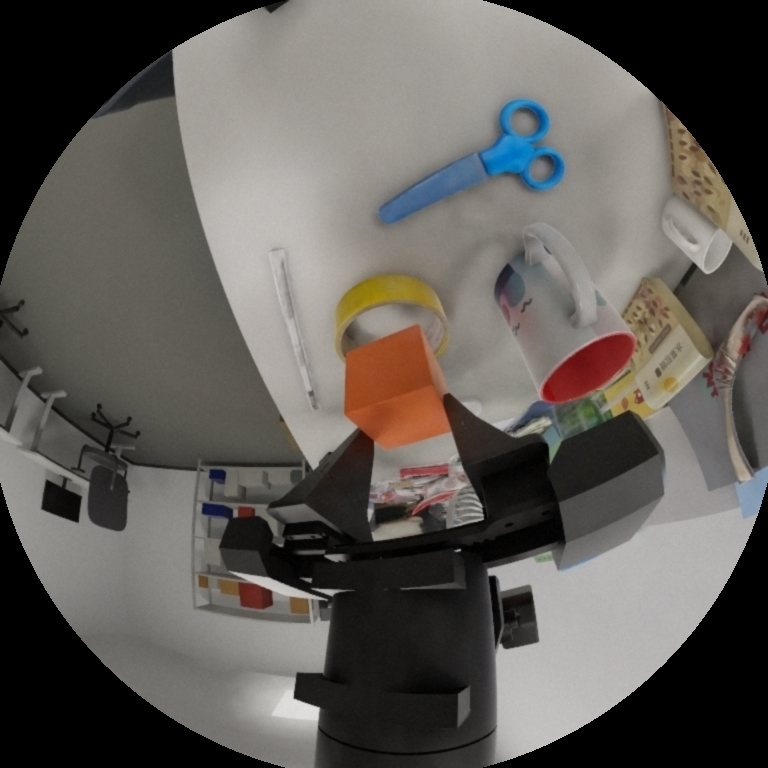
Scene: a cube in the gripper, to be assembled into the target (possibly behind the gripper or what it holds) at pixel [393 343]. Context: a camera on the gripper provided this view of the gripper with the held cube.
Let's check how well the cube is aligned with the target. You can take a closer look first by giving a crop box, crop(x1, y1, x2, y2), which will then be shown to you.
crop(300, 240, 550, 490)
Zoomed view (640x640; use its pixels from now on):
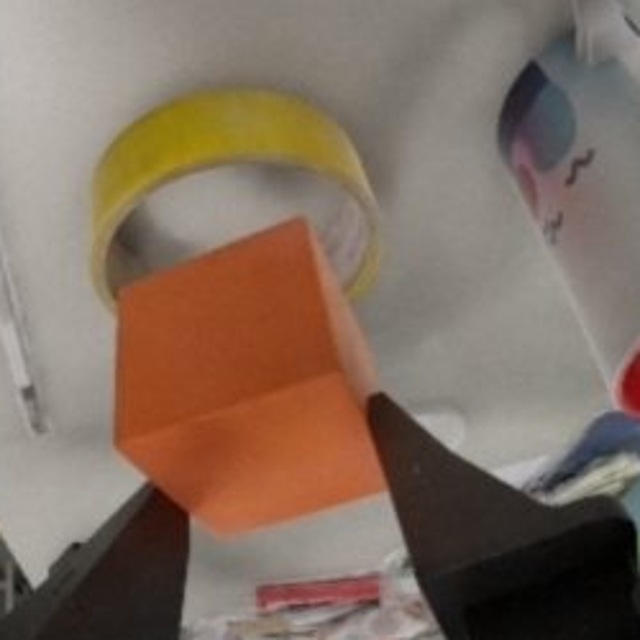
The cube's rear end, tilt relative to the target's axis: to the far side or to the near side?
Near side
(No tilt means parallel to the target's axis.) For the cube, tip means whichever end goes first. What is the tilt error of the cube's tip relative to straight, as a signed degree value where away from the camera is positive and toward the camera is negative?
+6°
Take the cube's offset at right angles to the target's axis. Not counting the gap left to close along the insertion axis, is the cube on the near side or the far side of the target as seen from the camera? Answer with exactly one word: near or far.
near
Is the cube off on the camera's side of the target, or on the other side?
the camera's side
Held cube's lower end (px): (249, 315)
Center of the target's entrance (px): (239, 265)
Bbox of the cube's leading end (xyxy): [116, 211, 366, 396]
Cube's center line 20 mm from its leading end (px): (257, 374)
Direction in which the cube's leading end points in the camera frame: [-0.07, -0.77, 0.63]
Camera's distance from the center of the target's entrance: 20.9 cm
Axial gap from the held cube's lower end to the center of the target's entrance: 26.5 mm
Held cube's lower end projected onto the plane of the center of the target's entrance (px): (236, 243)
